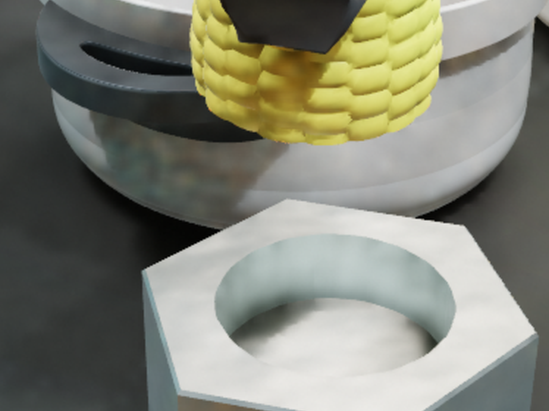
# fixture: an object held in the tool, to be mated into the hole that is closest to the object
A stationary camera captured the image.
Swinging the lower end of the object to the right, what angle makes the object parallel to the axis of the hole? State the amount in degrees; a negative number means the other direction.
1
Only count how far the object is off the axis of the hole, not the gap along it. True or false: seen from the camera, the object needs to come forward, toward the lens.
True
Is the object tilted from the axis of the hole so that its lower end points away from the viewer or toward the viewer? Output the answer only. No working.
Away
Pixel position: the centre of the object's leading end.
(316, 78)
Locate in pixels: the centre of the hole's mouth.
(336, 299)
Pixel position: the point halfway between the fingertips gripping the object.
(314, 10)
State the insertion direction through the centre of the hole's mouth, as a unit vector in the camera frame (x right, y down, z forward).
[-0.05, 0.87, 0.49]
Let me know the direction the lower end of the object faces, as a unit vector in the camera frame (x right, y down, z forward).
[-0.07, 0.82, 0.57]
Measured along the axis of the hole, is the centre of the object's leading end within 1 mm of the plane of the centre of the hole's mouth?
No
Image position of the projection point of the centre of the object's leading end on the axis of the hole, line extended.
(342, 97)
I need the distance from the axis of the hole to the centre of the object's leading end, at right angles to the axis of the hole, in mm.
7.1 mm
